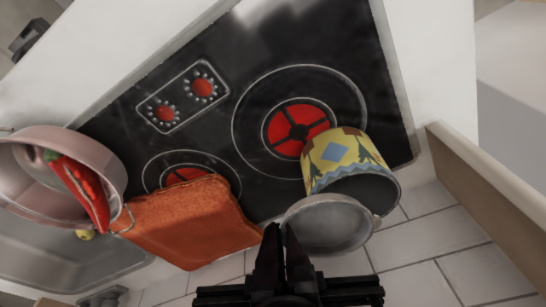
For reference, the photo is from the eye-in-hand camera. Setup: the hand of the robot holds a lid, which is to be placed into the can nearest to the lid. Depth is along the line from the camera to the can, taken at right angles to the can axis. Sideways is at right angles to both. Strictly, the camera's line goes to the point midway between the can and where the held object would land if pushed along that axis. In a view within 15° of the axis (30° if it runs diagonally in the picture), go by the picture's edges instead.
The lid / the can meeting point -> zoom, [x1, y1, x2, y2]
[200, 77, 430, 307]
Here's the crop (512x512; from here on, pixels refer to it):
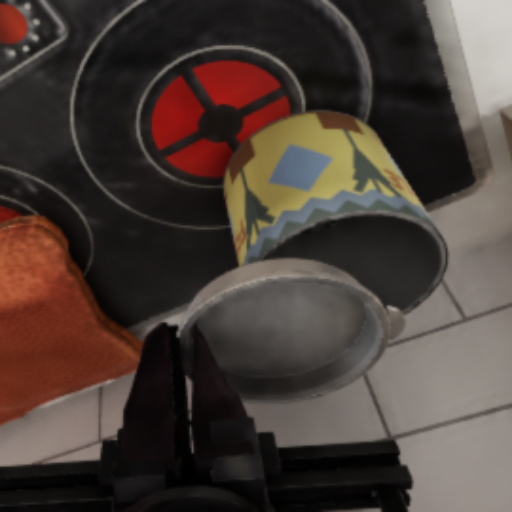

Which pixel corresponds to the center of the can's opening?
[344, 282]

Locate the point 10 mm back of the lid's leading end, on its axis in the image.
[281, 348]

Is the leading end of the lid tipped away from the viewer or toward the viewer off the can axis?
away

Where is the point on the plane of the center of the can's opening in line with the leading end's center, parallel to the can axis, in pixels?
[271, 305]

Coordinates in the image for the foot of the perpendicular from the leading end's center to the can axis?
[351, 297]

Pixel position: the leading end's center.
[275, 321]

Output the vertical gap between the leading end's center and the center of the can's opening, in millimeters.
6 mm

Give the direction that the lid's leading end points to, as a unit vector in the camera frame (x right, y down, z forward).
[-0.01, -0.59, 0.81]

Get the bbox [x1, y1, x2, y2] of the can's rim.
[252, 215, 440, 335]

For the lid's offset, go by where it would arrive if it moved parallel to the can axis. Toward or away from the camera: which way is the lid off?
Away from the camera

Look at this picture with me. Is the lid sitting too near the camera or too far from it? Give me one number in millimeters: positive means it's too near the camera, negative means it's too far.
-3 mm
